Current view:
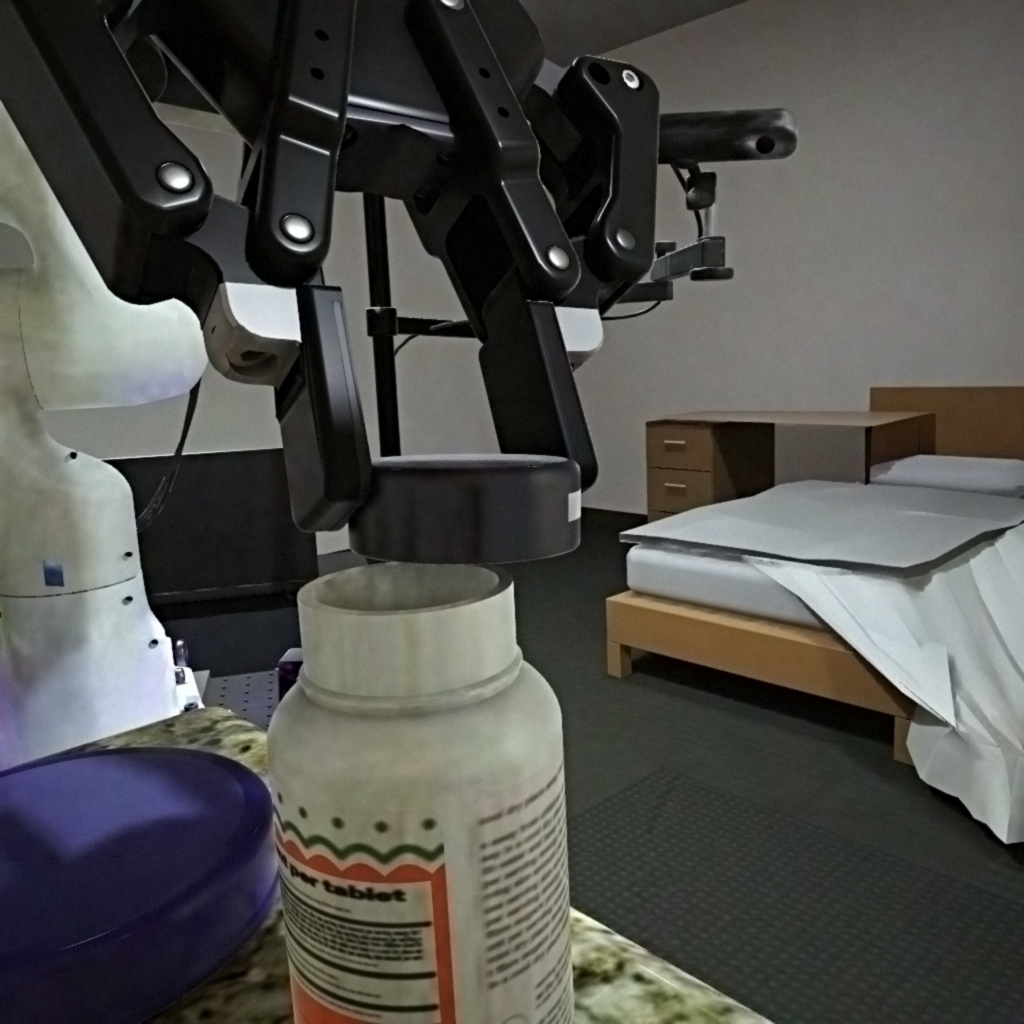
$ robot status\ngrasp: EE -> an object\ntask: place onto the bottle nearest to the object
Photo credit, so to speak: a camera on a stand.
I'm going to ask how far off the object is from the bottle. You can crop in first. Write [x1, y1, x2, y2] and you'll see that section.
[160, 330, 650, 820]
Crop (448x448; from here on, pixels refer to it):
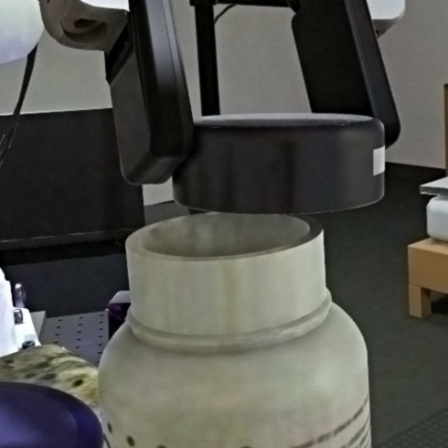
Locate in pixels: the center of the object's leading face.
(279, 196)
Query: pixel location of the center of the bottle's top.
(225, 232)
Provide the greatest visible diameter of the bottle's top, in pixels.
198
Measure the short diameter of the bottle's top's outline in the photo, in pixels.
49
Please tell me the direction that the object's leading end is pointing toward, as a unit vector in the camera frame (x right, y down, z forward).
[0.01, 0.99, 0.12]
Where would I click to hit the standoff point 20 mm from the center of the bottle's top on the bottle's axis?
(217, 124)
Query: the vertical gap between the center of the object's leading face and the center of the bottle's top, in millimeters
4.9
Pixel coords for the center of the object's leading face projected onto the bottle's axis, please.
(223, 206)
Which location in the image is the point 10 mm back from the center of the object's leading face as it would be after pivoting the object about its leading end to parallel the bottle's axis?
(276, 144)
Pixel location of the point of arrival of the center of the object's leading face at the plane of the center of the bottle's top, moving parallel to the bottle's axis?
(280, 221)
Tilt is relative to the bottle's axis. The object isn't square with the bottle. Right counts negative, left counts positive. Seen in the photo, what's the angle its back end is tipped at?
-3°
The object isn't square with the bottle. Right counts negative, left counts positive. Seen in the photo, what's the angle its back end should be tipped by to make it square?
3°
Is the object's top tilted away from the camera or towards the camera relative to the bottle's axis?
away
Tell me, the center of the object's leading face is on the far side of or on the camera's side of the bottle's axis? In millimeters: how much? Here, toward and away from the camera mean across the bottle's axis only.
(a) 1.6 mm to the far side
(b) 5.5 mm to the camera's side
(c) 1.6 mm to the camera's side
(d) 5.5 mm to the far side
d
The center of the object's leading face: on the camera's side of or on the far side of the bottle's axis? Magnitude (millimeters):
5.5 mm to the far side
